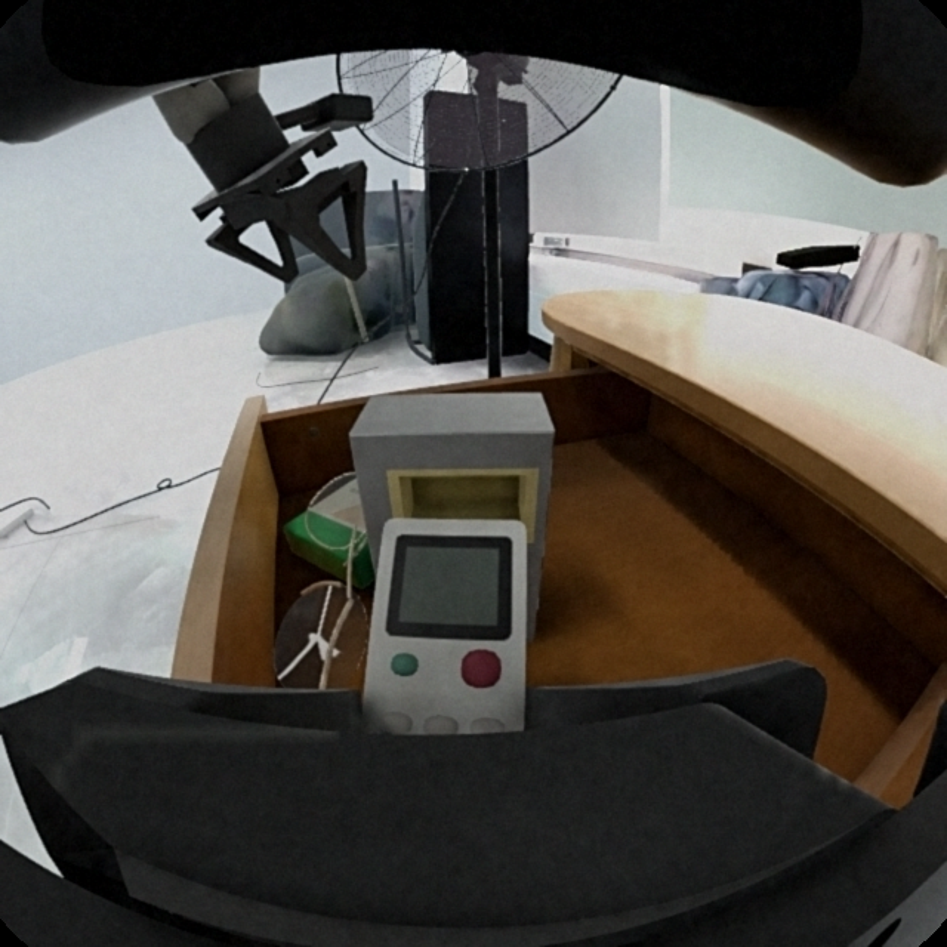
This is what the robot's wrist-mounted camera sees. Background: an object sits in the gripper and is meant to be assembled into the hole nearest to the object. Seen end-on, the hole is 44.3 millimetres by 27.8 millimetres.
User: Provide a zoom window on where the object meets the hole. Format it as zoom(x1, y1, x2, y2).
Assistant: zoom(250, 330, 690, 770)
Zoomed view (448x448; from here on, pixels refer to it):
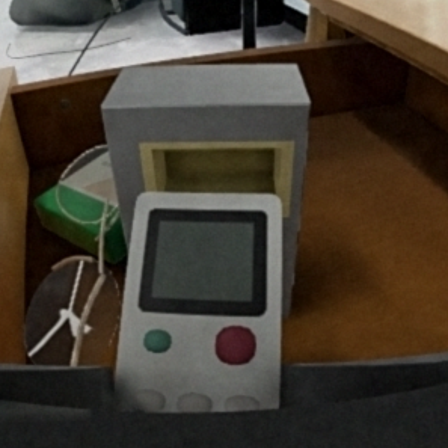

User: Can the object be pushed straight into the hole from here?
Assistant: Not yet. Tilt the object's tail end 27° towards the camera, pivoting on its leading end. Shift the object 7.9 mm away from the camera. Then push it straight in.

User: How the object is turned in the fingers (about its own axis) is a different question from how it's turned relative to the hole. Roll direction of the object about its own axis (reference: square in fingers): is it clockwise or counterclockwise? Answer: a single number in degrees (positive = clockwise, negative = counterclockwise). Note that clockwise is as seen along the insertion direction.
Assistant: -7

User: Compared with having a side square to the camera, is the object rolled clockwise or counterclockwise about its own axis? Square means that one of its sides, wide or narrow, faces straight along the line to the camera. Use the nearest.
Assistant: counterclockwise

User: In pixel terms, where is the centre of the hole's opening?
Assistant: (217, 182)

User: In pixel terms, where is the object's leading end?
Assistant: (211, 210)

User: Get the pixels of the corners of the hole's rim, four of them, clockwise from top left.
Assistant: (151, 149), (281, 147), (278, 212), (159, 212)

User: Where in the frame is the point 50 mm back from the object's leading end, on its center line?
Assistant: (201, 382)

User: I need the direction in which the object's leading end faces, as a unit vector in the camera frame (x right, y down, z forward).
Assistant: [0.04, -0.84, 0.54]

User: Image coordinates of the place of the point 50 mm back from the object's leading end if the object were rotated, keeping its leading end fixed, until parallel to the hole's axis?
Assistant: (203, 353)

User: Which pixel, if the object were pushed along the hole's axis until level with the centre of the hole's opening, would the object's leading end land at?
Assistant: (214, 163)
